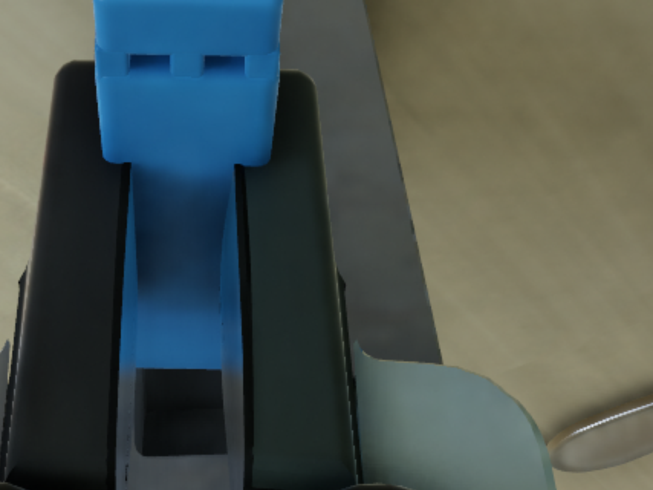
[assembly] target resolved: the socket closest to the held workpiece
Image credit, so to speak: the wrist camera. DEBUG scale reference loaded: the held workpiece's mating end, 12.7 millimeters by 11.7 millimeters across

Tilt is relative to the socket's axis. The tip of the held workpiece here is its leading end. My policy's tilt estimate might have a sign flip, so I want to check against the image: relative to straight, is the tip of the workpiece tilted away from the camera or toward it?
The tip is tilted away from the camera.

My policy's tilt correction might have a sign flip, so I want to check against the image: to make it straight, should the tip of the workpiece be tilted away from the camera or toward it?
The tip should be tilted toward the camera.

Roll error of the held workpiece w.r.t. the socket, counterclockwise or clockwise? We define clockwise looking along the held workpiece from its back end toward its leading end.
Clockwise

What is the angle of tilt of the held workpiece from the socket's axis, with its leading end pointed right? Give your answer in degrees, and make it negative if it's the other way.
-1

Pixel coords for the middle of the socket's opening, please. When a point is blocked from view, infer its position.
[210, 386]

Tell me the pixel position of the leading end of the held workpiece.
[185, 320]

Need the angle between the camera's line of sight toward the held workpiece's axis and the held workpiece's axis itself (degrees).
23°

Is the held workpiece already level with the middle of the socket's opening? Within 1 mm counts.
No

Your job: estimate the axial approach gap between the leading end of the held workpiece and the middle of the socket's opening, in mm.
12.9 mm

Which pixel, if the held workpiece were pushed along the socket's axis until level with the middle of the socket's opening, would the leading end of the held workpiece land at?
[186, 385]

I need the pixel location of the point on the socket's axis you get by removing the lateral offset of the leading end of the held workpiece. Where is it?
[211, 321]
